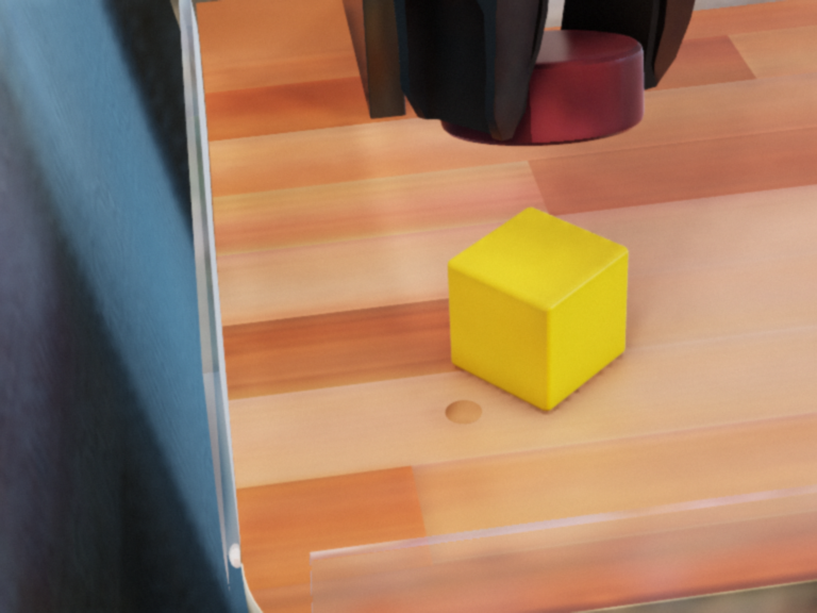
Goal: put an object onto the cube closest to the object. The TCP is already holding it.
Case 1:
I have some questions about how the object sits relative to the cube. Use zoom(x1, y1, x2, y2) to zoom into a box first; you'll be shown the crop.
zoom(320, 40, 720, 440)
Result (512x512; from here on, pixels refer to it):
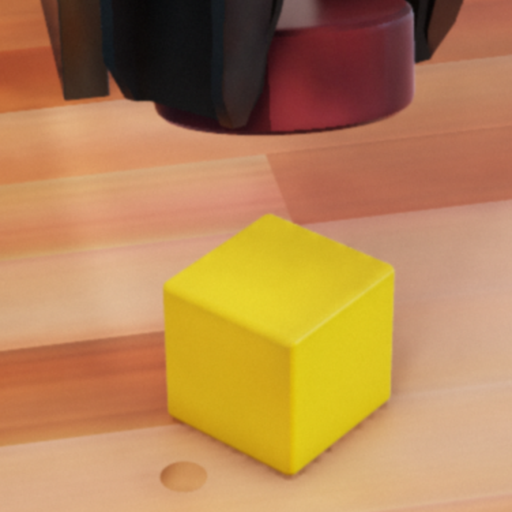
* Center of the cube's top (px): (278, 273)
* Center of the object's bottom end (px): (284, 108)
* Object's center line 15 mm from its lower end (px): (280, 16)
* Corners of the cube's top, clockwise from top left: (159, 281), (267, 209), (397, 265), (290, 343)
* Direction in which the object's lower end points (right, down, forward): [0.06, 0.95, 0.31]
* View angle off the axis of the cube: 56°
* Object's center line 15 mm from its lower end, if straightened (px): (283, 25)
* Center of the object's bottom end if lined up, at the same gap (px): (277, 103)
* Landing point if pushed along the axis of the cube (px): (284, 279)

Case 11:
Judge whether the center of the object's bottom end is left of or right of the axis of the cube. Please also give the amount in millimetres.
Right, 1.1 mm

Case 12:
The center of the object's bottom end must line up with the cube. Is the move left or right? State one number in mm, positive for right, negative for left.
-1.1

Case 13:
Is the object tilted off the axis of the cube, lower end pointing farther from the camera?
No

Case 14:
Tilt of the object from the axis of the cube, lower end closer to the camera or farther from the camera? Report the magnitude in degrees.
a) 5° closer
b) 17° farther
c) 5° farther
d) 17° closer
d

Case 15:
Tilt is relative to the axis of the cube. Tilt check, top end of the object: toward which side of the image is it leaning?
Left

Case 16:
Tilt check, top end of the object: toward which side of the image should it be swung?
Right

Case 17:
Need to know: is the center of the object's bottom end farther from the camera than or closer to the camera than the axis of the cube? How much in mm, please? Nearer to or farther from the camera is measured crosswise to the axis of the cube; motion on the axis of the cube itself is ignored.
Closer, 1.8 mm
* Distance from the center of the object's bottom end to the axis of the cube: 2.1 mm
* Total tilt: 17°
